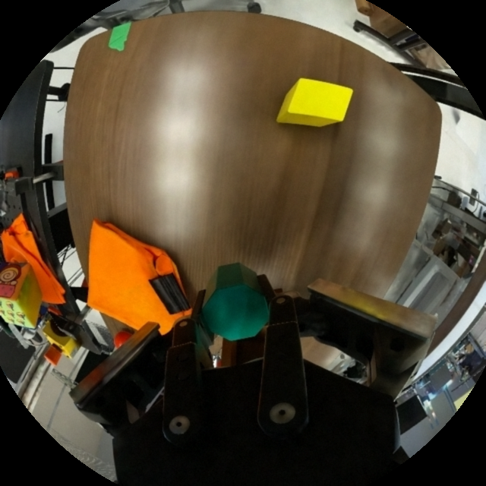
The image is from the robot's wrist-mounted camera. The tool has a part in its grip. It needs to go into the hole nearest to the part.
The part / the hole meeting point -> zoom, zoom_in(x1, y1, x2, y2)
zoom_in(160, 210, 330, 380)
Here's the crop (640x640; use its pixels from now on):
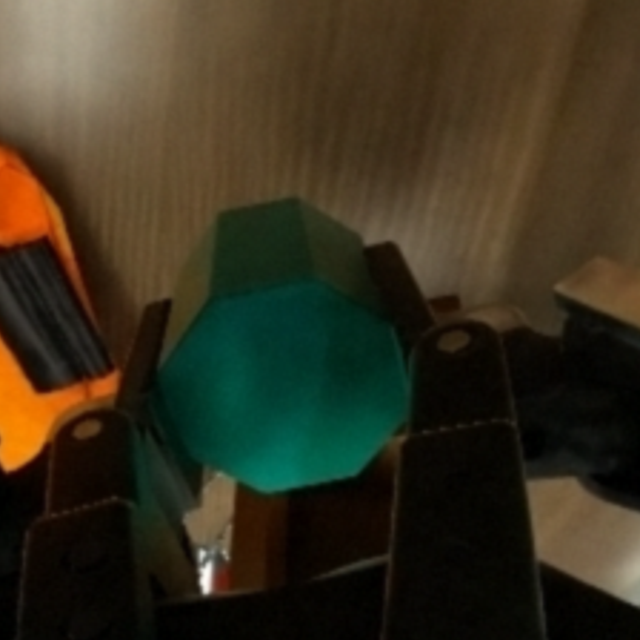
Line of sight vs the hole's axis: 32°
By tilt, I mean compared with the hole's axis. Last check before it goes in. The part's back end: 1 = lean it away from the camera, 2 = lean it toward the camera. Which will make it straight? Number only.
2
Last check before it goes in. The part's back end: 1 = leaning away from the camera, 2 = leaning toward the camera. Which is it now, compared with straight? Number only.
1
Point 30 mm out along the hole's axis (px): (338,441)
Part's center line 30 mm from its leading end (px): (268,279)
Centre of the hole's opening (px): (357,516)
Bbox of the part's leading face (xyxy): [252, 356, 366, 496]
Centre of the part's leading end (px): (302,418)
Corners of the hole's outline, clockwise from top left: (270,450), (437,430), (461,588), (263,607)
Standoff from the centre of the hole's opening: 39.4 mm
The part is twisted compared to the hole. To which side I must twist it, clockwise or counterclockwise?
Clockwise
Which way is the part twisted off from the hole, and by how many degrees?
Counterclockwise, 8°
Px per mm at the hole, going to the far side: 3.6
